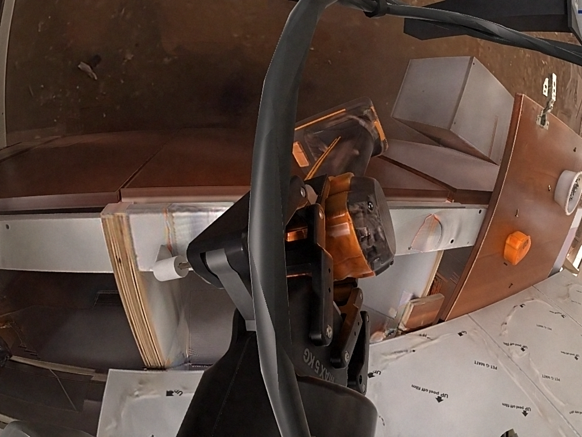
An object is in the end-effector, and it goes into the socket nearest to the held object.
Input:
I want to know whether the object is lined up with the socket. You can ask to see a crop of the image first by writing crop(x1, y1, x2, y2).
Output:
crop(130, 220, 230, 320)
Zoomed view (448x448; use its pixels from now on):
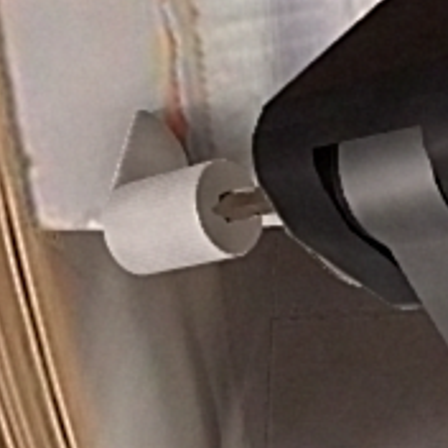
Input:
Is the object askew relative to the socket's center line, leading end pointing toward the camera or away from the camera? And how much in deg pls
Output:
7° away
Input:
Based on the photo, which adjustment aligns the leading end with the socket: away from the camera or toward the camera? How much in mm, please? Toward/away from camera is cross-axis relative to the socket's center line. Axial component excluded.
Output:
8.1 mm away
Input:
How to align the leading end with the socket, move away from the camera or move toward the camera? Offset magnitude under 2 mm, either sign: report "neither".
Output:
away
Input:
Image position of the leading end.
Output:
(214, 210)
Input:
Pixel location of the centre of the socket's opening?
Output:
(230, 207)
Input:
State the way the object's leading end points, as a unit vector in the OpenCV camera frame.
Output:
[-0.86, 0.25, 0.44]
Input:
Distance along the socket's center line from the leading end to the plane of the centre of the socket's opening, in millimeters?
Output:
3.0 mm
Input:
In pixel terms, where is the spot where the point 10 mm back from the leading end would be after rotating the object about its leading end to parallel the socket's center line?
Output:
(246, 202)
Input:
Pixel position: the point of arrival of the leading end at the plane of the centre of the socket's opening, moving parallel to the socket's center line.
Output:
(205, 212)
